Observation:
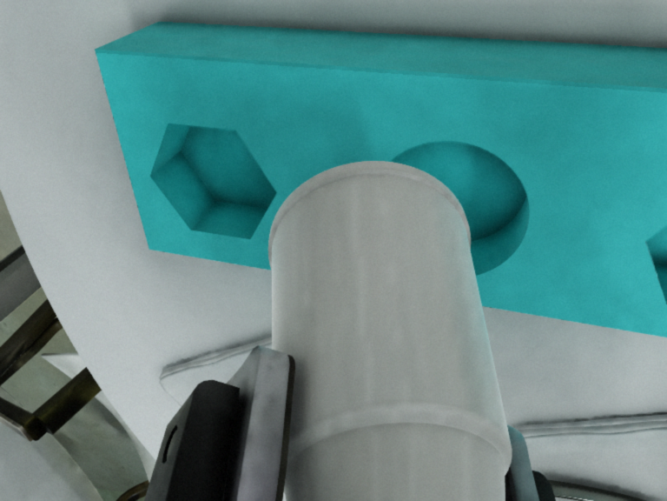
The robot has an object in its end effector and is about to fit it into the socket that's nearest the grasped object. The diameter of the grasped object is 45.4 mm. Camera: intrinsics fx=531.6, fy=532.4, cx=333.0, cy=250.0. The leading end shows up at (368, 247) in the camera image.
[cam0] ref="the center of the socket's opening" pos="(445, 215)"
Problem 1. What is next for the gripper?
Swing the object's rear end 18 degrees to the left, pivoting on its leading end. Shift the object 16.4 mm to the right and 10.8 mm away from the viewer. Then slide it straight in.
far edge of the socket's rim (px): (424, 274)
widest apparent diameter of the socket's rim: 160 px
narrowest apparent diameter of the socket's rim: 136 px
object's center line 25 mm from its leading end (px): (377, 331)
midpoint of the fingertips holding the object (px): (375, 393)
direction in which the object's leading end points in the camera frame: [-0.02, -0.65, 0.76]
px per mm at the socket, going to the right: 3.4
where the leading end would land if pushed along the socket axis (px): (401, 168)
